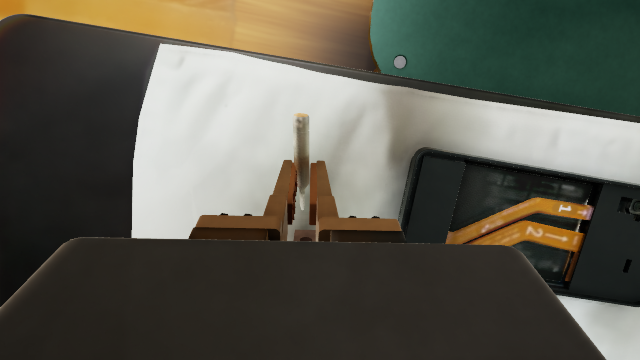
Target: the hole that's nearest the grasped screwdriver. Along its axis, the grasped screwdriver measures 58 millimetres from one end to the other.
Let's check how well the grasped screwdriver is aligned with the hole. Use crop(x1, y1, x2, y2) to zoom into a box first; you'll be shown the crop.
crop(250, 150, 360, 260)
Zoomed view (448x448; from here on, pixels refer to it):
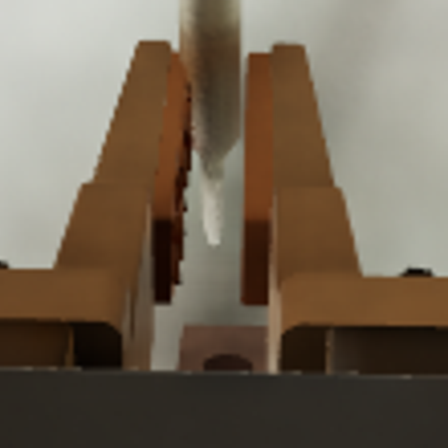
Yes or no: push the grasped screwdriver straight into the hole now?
No. Move the grasped screwdriver 1.8 mm right. Then push it straight in.
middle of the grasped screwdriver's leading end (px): (213, 244)
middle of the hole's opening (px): (228, 366)
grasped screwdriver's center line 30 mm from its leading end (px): (210, 63)
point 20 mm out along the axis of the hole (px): (227, 265)
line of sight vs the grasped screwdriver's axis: 47.6°
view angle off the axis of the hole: 44.0°
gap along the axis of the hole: 23.8 mm
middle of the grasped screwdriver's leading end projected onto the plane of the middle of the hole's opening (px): (216, 366)
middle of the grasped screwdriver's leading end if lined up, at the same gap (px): (226, 244)
